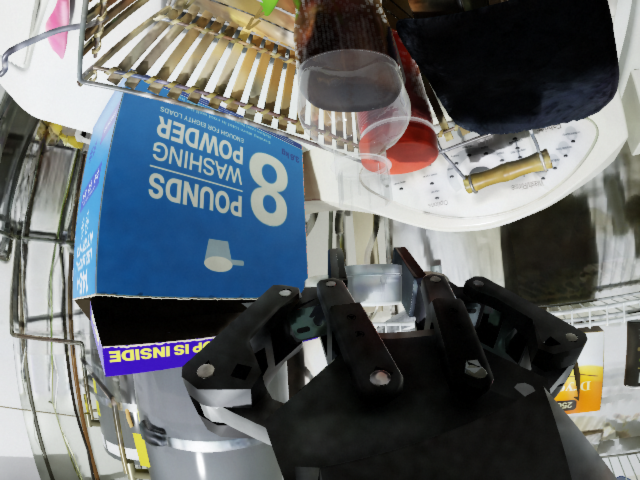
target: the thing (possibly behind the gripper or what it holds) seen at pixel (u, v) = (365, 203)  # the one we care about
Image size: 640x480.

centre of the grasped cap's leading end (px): (371, 266)
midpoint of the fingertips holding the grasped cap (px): (366, 262)
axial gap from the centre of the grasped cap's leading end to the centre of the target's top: 29.0 mm
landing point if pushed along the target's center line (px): (367, 211)
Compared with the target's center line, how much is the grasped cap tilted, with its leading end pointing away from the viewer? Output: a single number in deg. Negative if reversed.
-1
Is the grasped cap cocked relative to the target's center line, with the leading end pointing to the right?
yes
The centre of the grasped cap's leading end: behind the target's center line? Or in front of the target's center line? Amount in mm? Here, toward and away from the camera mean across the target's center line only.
behind, 14.5 mm
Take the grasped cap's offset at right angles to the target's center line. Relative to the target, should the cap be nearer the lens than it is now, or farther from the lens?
Nearer
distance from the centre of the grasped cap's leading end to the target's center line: 14.5 mm
